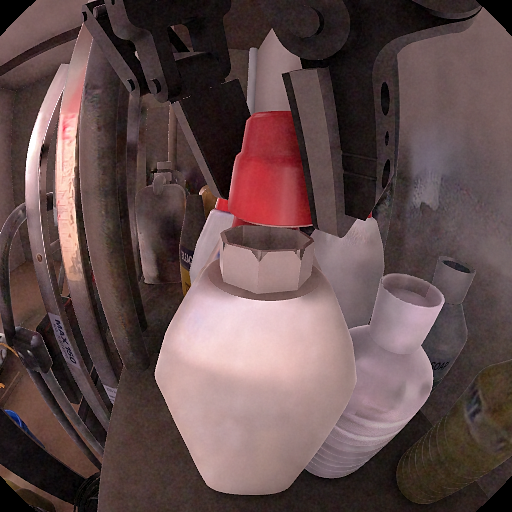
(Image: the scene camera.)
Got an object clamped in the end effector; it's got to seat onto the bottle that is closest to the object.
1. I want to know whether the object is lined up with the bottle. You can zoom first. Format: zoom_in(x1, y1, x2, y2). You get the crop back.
zoom_in(100, 80, 350, 330)
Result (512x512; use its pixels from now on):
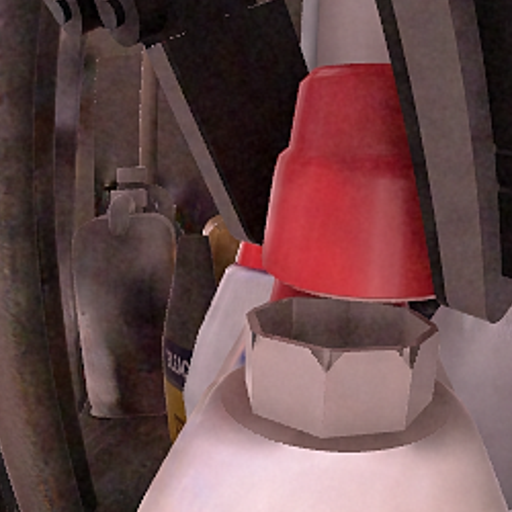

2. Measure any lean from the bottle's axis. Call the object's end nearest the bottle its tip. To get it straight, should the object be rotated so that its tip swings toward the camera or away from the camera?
Toward the camera

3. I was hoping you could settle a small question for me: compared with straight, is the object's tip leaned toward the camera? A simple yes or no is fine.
No

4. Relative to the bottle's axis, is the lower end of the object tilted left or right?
right

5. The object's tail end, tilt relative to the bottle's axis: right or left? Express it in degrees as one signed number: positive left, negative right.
4

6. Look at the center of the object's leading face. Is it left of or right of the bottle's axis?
right

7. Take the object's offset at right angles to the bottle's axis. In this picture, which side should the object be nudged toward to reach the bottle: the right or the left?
It should be nudged toward the left.

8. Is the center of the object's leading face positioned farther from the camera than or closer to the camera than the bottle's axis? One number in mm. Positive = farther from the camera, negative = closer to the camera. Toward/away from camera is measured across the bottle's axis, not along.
5.8

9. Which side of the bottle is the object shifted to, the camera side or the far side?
The far side, 5.8 mm.

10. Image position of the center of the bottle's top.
[340, 318]

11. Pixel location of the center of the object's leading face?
[378, 258]

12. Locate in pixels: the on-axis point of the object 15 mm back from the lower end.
[378, 159]

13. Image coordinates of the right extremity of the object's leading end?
[492, 261]

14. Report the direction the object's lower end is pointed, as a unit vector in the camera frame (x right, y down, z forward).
[0.04, 0.86, 0.51]

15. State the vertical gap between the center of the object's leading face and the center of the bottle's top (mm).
8.2

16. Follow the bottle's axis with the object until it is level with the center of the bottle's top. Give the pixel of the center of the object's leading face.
[374, 310]
